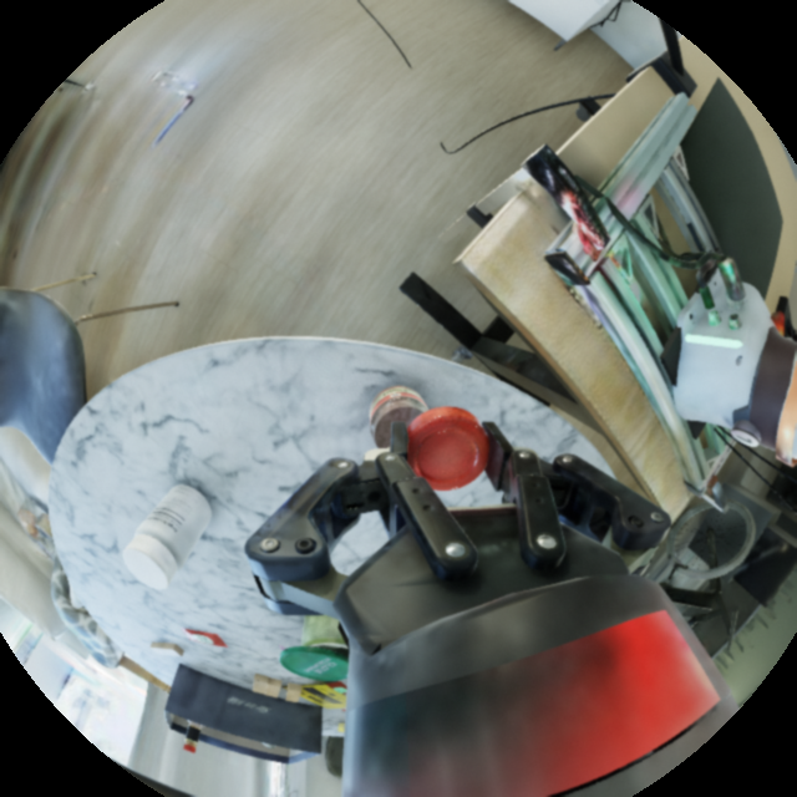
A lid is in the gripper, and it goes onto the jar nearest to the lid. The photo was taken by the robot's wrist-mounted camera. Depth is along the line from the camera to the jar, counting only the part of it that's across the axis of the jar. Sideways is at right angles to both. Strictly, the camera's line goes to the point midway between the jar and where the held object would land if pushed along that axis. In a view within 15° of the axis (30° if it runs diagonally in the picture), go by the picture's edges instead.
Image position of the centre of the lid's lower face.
x=444, y=444

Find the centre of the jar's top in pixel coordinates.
x=404, y=435

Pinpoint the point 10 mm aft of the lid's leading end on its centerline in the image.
x=447, y=454

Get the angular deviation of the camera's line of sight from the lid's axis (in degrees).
32°

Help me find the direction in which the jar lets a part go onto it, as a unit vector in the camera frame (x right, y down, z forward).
[-0.11, -0.28, 0.95]

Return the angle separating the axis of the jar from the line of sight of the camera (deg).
24°

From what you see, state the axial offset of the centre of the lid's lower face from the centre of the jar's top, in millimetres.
44.7 mm

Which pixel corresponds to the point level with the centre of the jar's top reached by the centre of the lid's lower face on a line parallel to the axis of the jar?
x=428, y=415

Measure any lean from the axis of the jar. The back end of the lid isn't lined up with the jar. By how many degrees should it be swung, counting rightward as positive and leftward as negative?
+8°

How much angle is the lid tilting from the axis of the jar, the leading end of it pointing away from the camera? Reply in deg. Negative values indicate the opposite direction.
-3

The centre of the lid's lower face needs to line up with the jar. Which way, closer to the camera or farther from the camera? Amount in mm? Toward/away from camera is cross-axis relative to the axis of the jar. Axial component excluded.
farther, 6.0 mm

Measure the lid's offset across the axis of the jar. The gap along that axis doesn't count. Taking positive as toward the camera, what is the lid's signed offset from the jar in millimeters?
+6.0 mm
